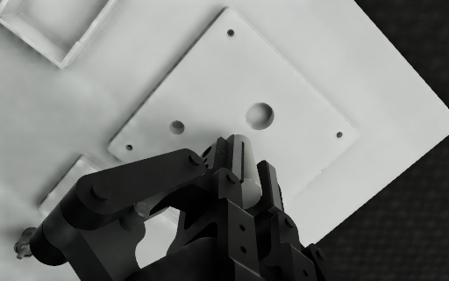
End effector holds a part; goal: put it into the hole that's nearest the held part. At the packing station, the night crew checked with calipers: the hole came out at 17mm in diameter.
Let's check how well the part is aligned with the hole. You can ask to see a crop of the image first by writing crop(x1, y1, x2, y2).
crop(170, 110, 300, 240)
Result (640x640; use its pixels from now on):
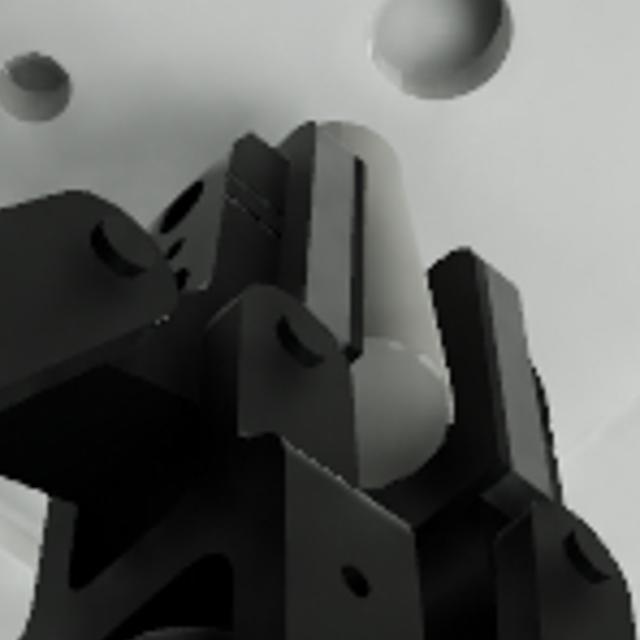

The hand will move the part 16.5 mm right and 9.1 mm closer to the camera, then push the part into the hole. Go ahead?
Yes. It's already straight, so go ahead.

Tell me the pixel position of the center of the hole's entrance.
(440, 33)

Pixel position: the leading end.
(334, 183)

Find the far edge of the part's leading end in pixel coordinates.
(351, 243)

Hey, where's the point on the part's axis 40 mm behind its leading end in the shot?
(359, 364)

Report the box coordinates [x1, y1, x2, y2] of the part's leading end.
[265, 120, 403, 244]

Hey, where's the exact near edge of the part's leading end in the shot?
(317, 121)

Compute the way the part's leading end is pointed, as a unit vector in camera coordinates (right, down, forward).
[-0.03, -0.42, 0.91]

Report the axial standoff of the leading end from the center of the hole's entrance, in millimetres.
13.6 mm

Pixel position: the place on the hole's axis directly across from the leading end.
(455, 76)

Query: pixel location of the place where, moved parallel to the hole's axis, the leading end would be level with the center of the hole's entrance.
(326, 135)
